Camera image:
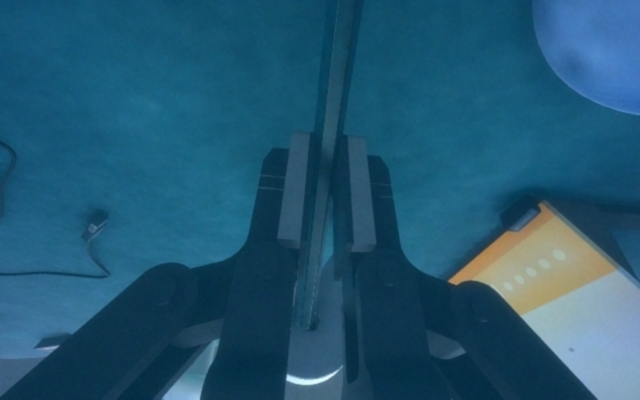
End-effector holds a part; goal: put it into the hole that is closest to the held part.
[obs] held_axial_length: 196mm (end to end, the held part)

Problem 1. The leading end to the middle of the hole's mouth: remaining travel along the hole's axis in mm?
Unclear from nearly end-on: probably 0 to 14 mm. A look from the side would settle it.
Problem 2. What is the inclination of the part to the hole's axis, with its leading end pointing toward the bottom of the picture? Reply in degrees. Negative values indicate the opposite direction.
15
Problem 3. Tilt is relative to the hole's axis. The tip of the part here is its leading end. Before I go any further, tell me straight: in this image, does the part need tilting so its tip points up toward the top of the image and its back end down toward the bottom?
Yes
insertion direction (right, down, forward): [-0.09, 0.57, 0.81]
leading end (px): (304, 322)
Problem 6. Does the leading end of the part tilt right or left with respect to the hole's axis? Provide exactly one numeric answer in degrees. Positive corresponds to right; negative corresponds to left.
0
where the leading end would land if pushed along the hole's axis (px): (304, 323)
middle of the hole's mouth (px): (309, 320)
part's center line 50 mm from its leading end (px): (312, 258)
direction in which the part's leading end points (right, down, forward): [-0.10, 0.76, 0.64]
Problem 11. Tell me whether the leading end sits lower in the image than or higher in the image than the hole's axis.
lower
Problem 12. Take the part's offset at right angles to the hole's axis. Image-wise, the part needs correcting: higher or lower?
Higher
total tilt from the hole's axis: 15°
